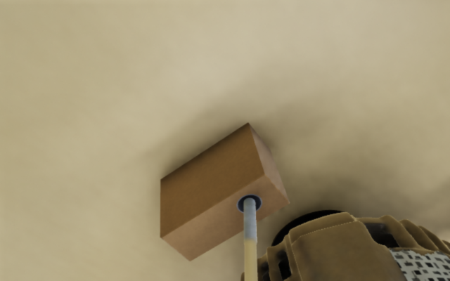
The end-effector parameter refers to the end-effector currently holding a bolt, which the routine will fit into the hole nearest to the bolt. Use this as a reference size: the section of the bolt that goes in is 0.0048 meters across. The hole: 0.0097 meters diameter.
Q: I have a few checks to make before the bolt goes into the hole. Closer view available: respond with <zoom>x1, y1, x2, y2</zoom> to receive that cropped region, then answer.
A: <zoom>190, 180, 290, 280</zoom>
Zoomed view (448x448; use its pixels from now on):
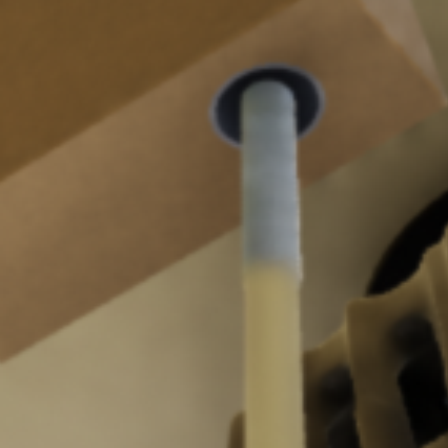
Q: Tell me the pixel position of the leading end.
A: [267, 96]
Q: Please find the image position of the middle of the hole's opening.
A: [267, 108]
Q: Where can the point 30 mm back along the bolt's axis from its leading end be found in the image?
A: [272, 333]
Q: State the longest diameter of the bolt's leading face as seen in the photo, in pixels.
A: 52 px
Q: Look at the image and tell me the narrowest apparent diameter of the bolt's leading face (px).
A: 41 px
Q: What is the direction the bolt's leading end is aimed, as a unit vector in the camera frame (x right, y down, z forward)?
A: [0.04, -0.49, 0.87]
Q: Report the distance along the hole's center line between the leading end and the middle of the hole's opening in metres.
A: 0.0008 m
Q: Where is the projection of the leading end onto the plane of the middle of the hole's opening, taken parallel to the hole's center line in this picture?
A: [266, 91]
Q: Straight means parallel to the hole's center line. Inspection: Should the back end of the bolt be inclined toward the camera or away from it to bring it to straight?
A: The back end should be inclined 6° away from the camera.
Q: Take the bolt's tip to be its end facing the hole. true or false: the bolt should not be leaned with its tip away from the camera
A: true
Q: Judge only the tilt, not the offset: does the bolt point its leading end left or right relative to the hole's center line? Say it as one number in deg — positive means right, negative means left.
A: 8
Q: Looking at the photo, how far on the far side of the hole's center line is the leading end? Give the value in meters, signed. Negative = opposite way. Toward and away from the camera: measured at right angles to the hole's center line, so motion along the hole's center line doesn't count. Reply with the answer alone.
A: -0.0021
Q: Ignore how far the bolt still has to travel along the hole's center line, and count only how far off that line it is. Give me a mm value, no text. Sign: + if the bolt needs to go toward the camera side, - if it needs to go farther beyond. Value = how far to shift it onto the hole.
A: -2.1
